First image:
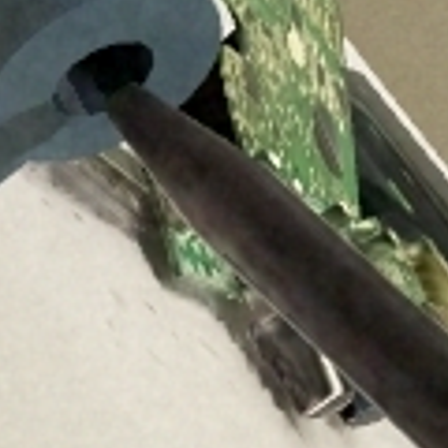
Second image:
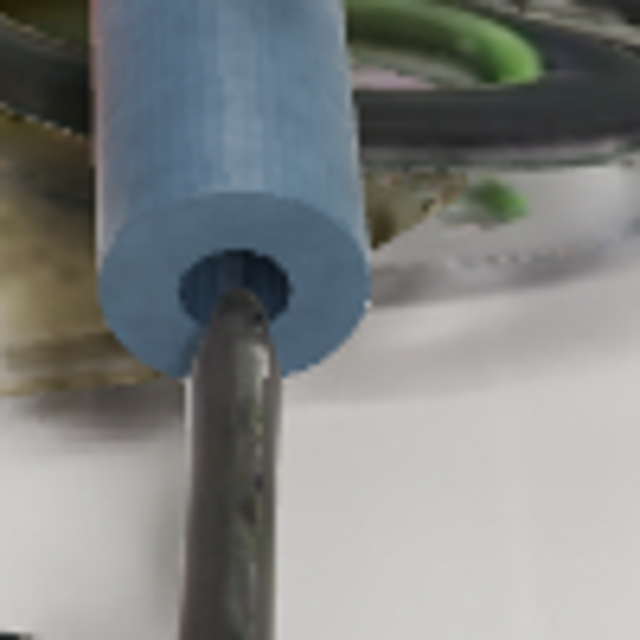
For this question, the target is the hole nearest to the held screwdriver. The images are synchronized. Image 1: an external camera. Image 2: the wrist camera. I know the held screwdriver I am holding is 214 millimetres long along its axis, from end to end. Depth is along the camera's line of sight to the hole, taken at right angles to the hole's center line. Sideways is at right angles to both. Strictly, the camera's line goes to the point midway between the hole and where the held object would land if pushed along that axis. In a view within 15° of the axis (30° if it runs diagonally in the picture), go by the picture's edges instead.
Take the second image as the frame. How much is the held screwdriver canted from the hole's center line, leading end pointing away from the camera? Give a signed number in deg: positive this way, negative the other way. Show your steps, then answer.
Leading end at (239, 306)
30 mm back along its center line: (229, 513)
If it were straight, that would be at (257, 590)
The difference has a component of 70.4 px closer to the camera
At about 10.4 px/mm, that's 70.4 / 10.4 = 6.8 mm
Its tail end leans asin(6.8 / 30) = 13° that way, so its leading end points farther from the camera
Answer: 13
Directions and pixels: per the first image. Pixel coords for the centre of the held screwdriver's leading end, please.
(123, 99)
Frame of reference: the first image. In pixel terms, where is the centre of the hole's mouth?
(103, 80)
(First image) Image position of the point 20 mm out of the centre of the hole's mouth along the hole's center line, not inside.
(234, 301)
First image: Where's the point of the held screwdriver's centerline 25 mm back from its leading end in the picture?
(360, 335)
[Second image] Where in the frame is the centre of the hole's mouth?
(235, 291)
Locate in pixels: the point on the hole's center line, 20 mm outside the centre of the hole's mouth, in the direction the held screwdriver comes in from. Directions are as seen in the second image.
(246, 472)
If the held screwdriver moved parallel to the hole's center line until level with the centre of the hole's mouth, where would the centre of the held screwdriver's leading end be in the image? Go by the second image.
(238, 286)
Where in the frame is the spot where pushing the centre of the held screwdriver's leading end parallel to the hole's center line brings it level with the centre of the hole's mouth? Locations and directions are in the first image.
(110, 77)
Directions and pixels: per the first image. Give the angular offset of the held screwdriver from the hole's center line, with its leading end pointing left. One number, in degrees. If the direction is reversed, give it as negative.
11
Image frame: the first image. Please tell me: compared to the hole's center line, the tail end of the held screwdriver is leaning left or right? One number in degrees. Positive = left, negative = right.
-11
